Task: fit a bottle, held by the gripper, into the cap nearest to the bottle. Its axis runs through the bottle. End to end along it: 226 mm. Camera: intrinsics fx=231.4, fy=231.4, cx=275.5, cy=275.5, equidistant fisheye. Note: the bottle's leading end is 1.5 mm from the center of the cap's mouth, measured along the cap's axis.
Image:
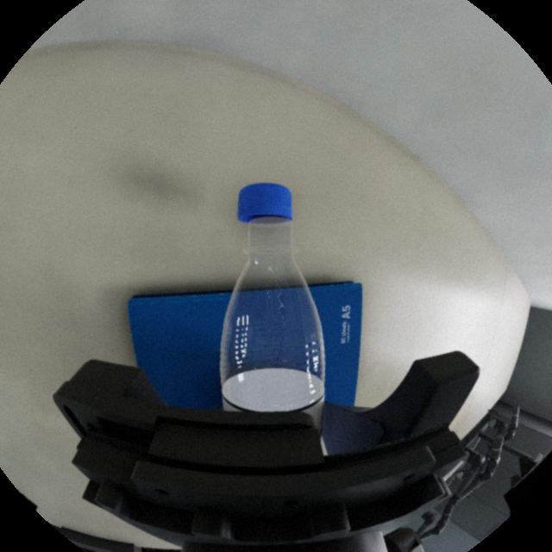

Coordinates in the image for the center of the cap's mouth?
(264, 219)

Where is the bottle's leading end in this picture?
(270, 222)

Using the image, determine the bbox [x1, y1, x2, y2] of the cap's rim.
[242, 214, 287, 223]

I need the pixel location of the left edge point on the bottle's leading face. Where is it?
(248, 223)

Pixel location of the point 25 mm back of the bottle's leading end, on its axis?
(271, 265)

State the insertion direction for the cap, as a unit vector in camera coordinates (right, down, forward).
[0.00, -1.00, -0.05]

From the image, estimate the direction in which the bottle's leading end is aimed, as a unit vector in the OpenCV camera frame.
[-0.02, -1.00, 0.03]

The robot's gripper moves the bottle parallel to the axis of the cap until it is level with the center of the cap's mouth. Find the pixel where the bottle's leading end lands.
(270, 220)

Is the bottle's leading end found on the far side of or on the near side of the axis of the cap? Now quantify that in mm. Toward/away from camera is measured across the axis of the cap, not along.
Unclear from this view: somewhere between 5 mm to the near side and 7 mm to the far side. I'd look again from closer, or from another side.

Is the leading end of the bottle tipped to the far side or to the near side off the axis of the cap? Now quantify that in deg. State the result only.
4° to the far side

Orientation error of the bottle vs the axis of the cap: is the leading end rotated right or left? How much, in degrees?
1° left
